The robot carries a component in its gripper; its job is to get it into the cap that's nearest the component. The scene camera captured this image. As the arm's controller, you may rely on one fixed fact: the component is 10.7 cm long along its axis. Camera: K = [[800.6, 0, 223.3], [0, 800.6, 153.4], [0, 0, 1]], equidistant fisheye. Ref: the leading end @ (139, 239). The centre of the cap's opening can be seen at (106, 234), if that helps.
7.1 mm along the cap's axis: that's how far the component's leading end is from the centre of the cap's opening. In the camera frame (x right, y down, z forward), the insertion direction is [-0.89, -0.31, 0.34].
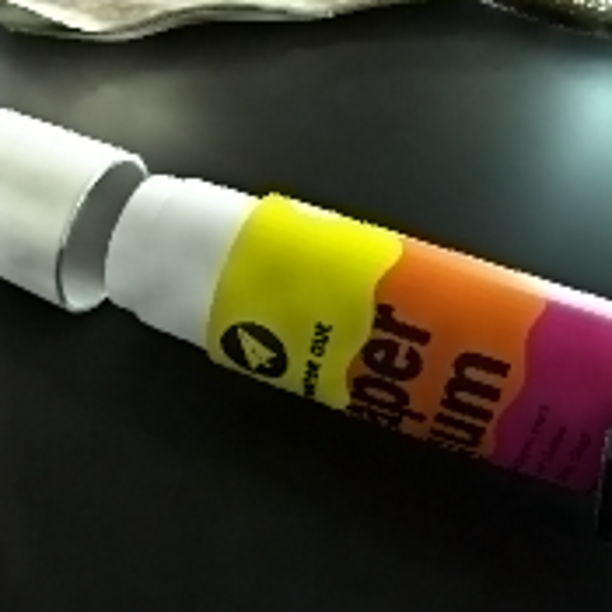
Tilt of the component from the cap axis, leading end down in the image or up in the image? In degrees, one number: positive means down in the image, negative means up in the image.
2

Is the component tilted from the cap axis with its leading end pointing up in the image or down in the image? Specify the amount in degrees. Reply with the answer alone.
2 degrees down

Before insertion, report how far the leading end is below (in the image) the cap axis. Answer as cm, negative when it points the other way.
-0.15

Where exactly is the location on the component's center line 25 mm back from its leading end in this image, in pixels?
(271, 287)

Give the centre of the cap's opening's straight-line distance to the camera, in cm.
14.4 cm

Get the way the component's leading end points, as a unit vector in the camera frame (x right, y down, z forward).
[-0.90, -0.28, 0.34]

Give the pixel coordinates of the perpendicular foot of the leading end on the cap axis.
(140, 248)

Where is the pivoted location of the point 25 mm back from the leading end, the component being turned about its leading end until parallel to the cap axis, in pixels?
(270, 291)

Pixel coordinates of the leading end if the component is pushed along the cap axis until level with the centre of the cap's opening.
(105, 225)
